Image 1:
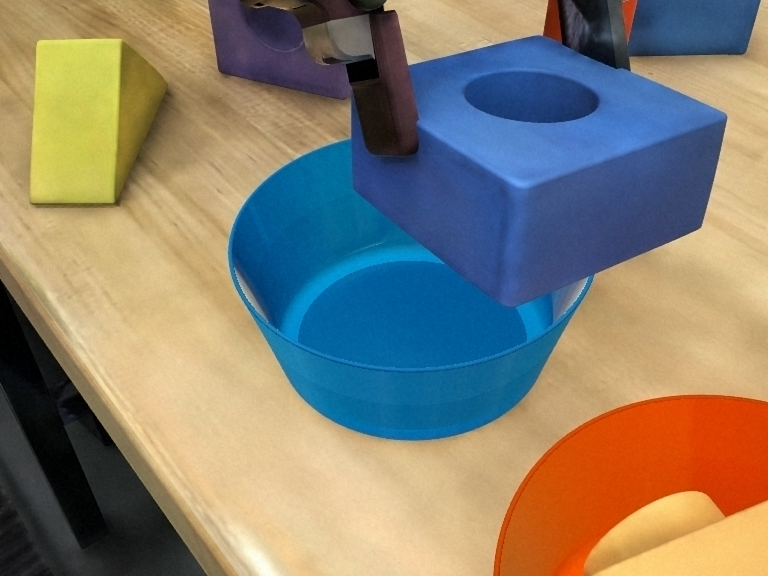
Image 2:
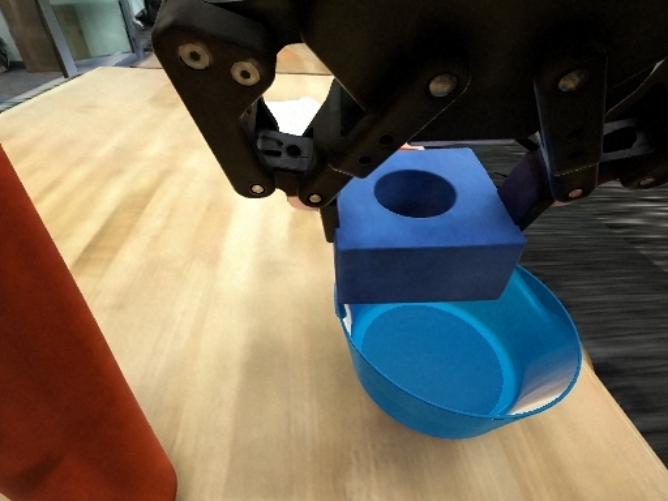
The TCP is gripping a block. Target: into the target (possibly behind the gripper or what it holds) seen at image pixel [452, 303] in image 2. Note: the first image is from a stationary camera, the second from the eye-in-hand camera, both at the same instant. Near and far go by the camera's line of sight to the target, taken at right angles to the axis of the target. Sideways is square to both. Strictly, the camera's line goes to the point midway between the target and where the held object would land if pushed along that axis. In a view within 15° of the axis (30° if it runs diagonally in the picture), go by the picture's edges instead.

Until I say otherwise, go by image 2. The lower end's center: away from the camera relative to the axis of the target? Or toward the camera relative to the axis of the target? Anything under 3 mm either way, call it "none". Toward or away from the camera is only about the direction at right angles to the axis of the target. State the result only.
away
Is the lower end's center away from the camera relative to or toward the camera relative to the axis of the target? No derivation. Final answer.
away
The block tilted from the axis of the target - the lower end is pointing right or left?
right
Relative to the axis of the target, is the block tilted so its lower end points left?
no
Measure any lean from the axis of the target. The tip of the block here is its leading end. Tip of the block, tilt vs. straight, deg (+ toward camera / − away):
-7°
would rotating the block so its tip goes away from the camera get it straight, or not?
no
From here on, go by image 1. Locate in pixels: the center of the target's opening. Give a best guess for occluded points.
(411, 234)
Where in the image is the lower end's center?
(521, 210)
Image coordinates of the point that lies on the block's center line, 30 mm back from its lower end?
(531, 119)
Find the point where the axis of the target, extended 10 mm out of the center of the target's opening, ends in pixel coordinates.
(411, 210)
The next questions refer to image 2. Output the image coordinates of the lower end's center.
(404, 247)
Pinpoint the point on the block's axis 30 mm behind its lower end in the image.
(411, 202)
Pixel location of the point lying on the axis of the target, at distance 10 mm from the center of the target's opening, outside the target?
(457, 289)
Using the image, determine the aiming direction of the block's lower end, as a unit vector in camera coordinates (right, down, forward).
[0.03, 0.72, 0.70]
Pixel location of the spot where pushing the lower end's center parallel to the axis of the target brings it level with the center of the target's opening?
(399, 269)
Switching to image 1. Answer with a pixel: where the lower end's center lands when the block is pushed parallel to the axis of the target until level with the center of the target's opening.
(517, 249)
